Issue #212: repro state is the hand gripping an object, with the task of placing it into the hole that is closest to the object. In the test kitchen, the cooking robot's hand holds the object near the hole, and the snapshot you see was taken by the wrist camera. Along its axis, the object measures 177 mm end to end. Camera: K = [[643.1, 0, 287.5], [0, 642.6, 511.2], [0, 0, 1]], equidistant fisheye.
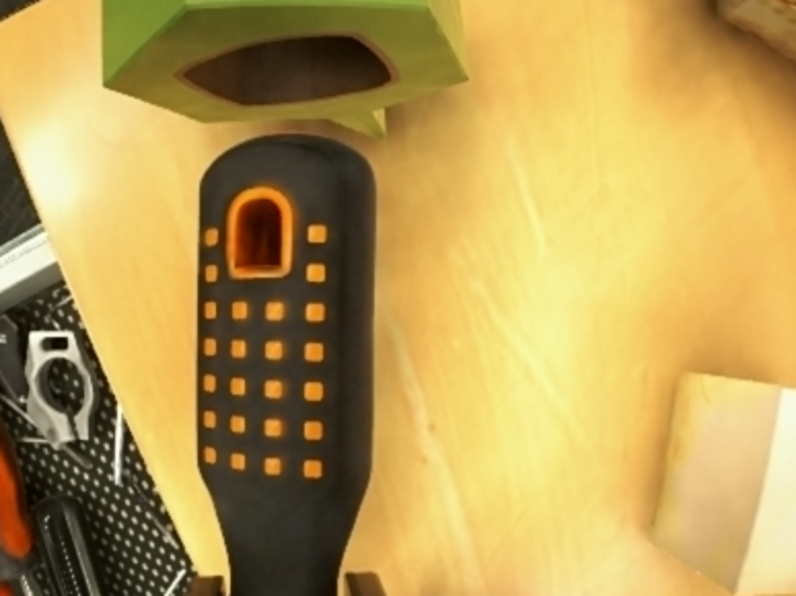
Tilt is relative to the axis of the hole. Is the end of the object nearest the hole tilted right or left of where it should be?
right
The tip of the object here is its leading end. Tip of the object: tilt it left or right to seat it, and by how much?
Left by 4°
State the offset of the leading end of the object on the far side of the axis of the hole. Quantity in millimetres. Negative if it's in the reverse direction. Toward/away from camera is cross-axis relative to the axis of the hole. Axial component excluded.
+3
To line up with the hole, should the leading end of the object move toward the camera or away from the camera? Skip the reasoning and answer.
Toward
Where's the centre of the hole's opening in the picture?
(290, 74)
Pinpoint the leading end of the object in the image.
(292, 135)
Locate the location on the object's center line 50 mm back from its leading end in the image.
(290, 408)
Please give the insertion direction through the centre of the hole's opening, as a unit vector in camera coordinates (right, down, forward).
[-0.05, -0.95, -0.30]
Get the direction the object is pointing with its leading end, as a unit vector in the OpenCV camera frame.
[0.01, -0.96, -0.28]
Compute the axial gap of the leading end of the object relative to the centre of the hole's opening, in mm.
11 mm
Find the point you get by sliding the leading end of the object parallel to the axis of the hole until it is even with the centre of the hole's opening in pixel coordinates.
(288, 79)
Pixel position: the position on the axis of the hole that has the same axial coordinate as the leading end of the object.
(294, 131)
